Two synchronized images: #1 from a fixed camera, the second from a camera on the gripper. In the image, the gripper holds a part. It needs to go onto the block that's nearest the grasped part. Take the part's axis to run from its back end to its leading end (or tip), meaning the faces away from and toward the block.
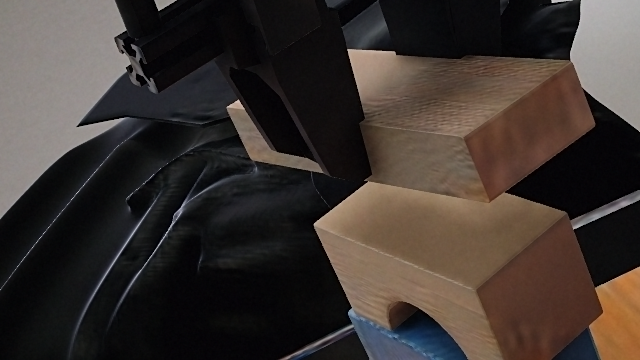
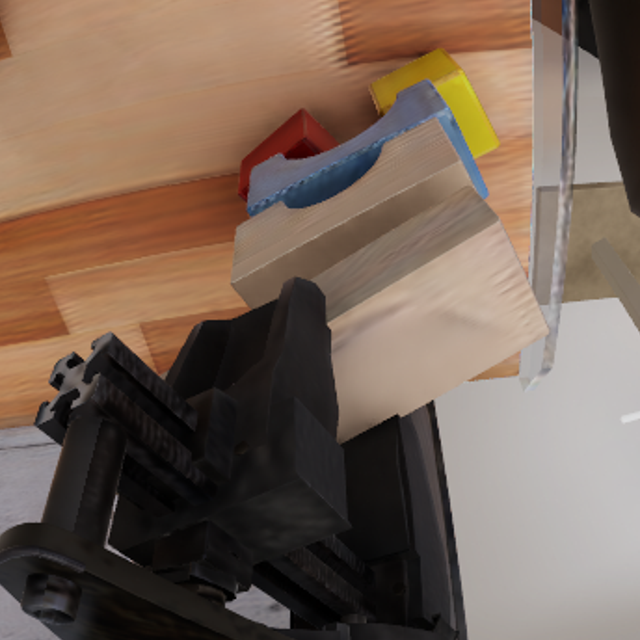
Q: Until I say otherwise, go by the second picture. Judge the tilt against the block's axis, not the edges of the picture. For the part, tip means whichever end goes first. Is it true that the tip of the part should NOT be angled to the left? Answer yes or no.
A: yes
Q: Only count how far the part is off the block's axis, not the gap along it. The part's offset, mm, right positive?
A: -17 mm
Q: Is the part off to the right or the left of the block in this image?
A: The left
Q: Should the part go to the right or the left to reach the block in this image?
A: The right
